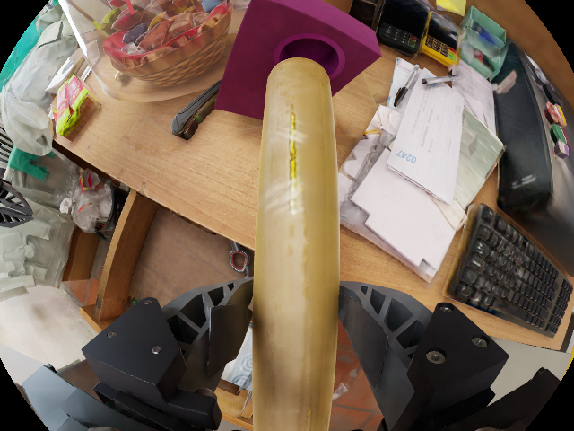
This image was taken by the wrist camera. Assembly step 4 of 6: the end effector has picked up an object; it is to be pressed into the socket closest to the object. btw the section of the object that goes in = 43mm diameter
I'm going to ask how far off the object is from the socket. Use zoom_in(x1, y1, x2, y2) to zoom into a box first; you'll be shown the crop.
zoom_in(130, 0, 460, 330)
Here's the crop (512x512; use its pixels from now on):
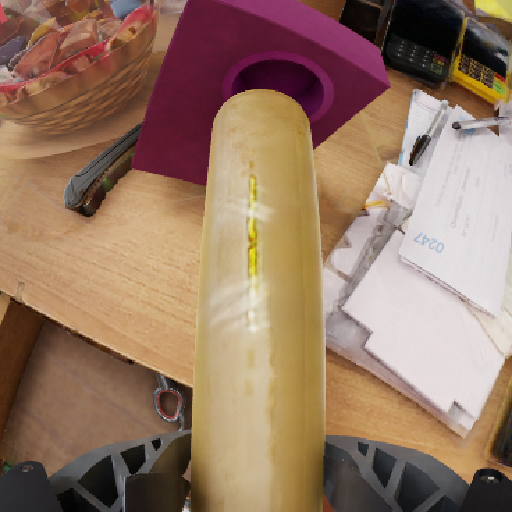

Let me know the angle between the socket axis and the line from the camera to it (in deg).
41 degrees

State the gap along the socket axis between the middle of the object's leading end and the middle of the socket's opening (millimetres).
21.7 mm

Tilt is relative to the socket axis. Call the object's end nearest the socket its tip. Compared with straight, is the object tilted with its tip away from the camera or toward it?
It's tilted with its tip away from the camera.

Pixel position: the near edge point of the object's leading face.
(262, 89)

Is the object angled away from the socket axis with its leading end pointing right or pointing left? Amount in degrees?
left, 3 degrees

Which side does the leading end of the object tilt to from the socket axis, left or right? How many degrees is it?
left, 3 degrees

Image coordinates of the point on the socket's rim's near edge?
(280, 59)

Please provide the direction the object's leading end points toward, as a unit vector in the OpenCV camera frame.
[0.03, -0.98, 0.20]

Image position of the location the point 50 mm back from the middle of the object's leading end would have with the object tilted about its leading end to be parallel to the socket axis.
(254, 214)

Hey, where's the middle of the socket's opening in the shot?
(277, 94)

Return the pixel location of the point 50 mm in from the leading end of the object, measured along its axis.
(261, 211)

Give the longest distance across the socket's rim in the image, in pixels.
93 px

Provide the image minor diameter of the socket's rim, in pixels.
64 px

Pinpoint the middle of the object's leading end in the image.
(261, 122)

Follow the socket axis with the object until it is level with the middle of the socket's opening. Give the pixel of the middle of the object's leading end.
(263, 93)
